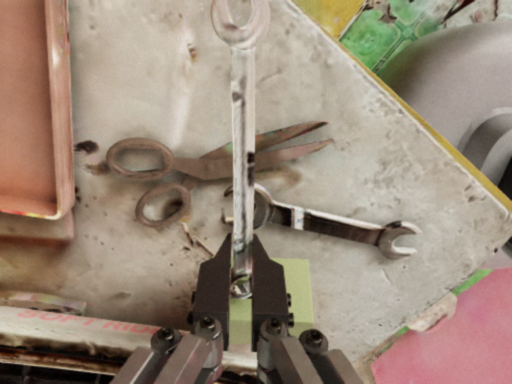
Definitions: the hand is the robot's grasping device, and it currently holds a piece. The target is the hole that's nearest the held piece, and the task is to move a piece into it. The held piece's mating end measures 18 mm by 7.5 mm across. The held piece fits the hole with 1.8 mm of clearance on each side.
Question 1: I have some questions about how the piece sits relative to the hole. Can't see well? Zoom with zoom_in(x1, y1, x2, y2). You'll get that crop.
zoom_in(150, 194, 340, 384)
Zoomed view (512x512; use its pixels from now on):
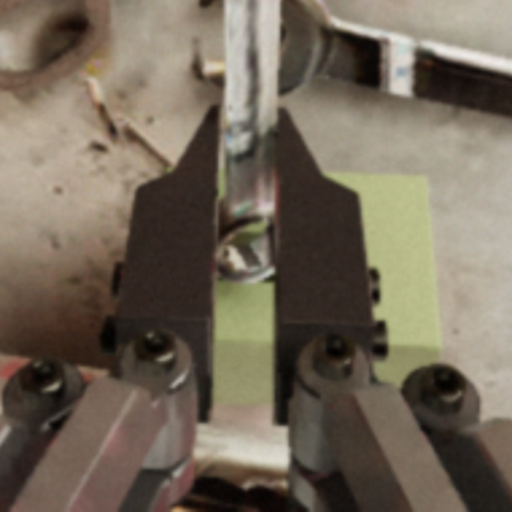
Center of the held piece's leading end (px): x=248, y=270
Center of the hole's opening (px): x=251, y=256
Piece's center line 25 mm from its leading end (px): x=247, y=168
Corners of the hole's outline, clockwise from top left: x=203, y=230, x=302, y=233, x=302, y=283, x=198, y=279
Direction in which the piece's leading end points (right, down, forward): [-0.01, 0.90, 0.43]
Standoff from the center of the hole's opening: 8 mm
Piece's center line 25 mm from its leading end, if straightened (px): x=248, y=212
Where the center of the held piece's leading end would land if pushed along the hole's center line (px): x=248, y=287

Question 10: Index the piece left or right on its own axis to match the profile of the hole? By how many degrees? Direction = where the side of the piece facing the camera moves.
Left, 23°

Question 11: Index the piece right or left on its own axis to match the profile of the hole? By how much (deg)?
Left, 23°

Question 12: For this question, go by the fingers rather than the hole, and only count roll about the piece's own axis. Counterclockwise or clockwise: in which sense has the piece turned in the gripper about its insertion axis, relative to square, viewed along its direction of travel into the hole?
Counterclockwise

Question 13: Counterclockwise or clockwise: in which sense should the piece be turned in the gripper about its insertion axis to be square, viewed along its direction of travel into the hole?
Clockwise

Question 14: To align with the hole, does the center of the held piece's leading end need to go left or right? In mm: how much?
Right, 1 mm

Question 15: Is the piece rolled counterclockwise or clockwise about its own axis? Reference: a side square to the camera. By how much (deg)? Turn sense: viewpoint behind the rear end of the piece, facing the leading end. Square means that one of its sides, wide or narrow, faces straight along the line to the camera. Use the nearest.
Counterclockwise, 20°

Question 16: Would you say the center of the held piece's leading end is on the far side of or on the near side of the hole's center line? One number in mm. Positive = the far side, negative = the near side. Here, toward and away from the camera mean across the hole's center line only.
-7

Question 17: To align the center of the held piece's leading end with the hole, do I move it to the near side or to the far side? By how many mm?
Far side, 7 mm

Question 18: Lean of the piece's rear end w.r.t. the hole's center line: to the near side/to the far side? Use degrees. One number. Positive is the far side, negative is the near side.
24

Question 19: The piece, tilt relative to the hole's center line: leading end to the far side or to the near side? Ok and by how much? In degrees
Near side, 24°
